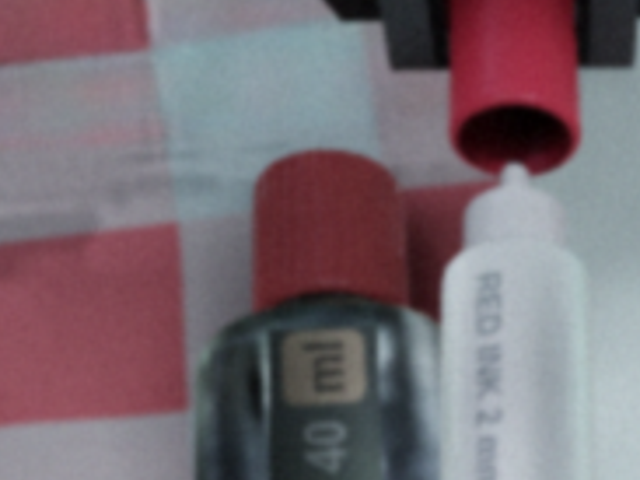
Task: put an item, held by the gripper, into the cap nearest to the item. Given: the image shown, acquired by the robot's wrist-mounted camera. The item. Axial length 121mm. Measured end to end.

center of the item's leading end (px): (514, 166)
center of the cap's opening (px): (515, 141)
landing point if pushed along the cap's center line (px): (514, 128)
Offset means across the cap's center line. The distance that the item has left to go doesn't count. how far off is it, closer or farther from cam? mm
closer, 2.1 mm
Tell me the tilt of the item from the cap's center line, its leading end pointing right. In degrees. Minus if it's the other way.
0
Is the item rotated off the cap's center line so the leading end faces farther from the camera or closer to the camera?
farther
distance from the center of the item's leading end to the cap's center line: 2.1 mm
